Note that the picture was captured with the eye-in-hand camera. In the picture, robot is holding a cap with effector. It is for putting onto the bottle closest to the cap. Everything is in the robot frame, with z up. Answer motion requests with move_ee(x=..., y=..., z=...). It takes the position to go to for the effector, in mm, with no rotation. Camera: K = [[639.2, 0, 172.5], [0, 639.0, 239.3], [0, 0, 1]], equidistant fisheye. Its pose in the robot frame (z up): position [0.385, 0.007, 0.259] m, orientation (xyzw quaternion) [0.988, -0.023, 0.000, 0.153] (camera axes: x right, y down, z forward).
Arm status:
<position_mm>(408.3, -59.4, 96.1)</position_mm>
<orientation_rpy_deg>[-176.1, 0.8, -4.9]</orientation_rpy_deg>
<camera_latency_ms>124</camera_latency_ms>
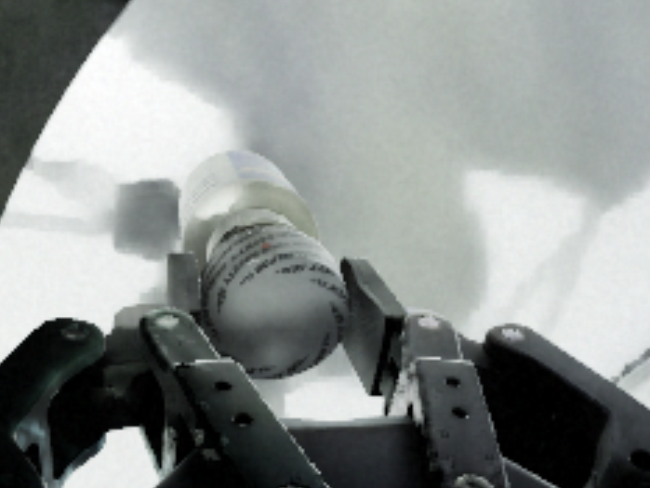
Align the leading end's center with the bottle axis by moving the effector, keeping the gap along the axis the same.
move_ee(x=408.9, y=-61.4, z=96.1)
